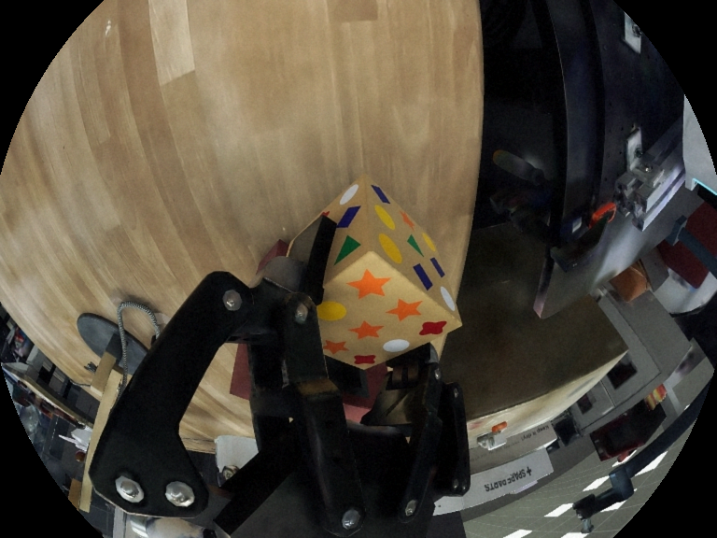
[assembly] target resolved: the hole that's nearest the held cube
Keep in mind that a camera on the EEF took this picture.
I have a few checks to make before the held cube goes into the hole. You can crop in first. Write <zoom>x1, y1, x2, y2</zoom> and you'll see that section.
<zoom>130, 110, 490, 470</zoom>
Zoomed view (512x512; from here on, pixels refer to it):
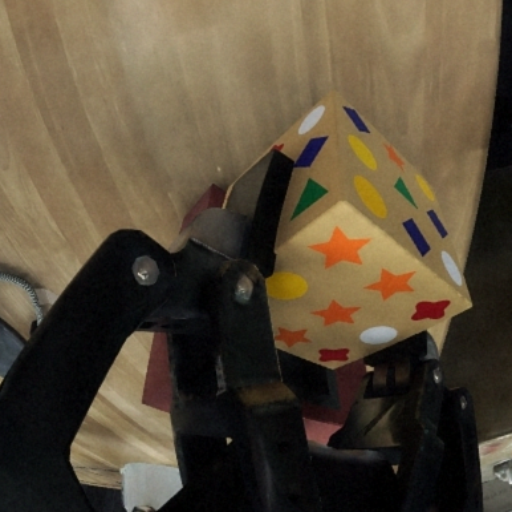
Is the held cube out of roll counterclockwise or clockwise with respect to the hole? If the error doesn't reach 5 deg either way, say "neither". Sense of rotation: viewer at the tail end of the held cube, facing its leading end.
neither
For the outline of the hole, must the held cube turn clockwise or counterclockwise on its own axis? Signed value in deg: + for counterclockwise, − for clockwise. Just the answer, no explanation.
+1
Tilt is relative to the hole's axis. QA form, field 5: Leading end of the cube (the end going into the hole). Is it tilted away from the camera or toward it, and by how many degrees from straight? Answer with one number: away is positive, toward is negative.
6°
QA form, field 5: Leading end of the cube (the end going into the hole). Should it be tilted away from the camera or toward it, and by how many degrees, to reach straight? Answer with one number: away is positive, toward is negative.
-6°
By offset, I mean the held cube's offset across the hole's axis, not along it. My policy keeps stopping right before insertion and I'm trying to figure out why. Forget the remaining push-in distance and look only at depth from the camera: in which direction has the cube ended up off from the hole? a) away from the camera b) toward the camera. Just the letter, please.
b
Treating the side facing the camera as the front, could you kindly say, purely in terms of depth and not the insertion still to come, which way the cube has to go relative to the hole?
Toward the back
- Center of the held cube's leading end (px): [276, 278]
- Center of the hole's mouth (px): [273, 319]
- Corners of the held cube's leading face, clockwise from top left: [227, 186], [329, 255], [332, 372], [193, 312]
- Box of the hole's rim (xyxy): [209, 241, 330, 397]
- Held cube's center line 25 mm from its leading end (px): [326, 244]
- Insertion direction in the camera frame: [-0.71, 0.60, 0.37]
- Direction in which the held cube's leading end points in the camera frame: [-0.71, 0.51, 0.48]
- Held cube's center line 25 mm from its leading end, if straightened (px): [325, 237]
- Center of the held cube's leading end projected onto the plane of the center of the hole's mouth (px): [242, 306]
